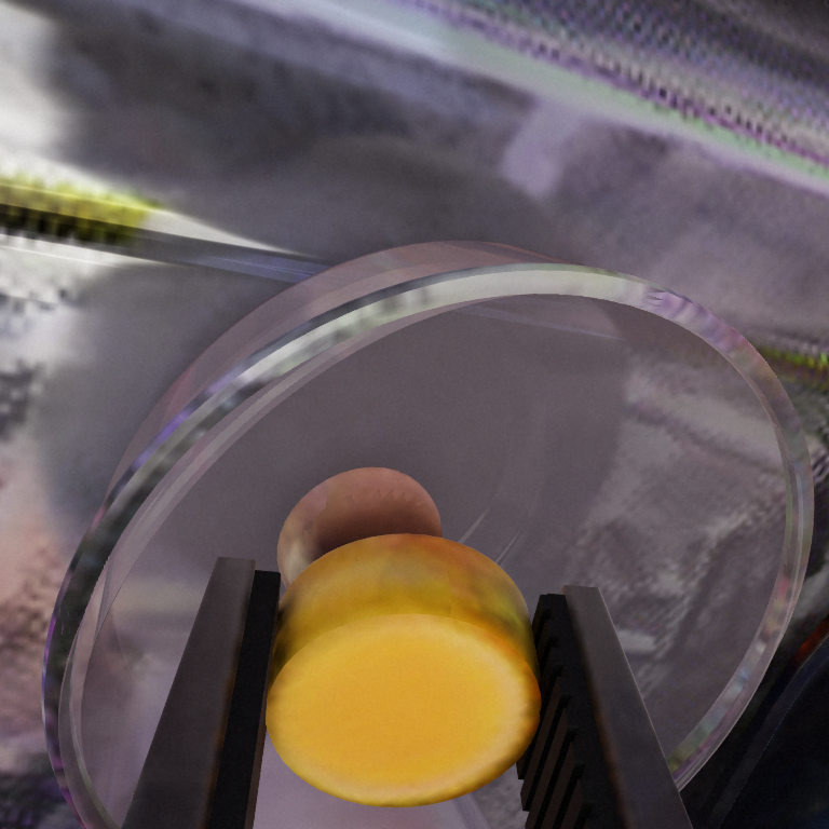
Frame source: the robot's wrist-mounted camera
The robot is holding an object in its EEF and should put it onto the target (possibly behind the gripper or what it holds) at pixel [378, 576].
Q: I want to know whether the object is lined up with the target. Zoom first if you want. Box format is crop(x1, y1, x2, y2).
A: crop(150, 420, 510, 780)
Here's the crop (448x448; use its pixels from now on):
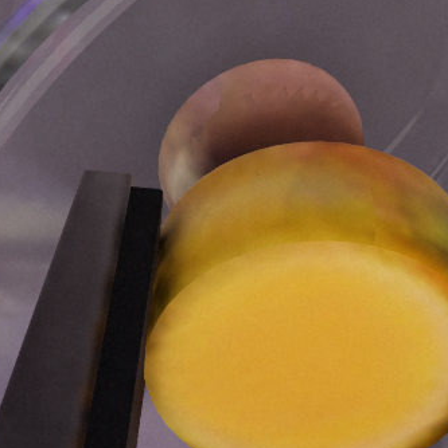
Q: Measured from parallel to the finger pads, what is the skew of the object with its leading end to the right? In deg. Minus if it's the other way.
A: +1
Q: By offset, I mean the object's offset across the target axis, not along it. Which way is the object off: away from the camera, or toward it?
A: toward
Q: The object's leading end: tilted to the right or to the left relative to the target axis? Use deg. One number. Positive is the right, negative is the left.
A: +17
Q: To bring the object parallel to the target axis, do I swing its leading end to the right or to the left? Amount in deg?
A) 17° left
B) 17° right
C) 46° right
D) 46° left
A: A
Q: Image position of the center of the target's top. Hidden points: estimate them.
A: (284, 194)
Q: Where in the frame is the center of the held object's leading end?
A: (312, 262)
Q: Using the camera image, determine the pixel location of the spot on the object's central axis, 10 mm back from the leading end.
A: (313, 335)
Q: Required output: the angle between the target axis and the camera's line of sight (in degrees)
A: 41
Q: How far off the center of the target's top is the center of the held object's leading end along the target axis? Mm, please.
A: 12 mm
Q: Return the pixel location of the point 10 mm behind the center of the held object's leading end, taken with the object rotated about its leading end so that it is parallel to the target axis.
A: (346, 330)
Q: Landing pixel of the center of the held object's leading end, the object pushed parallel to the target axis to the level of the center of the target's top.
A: (278, 193)
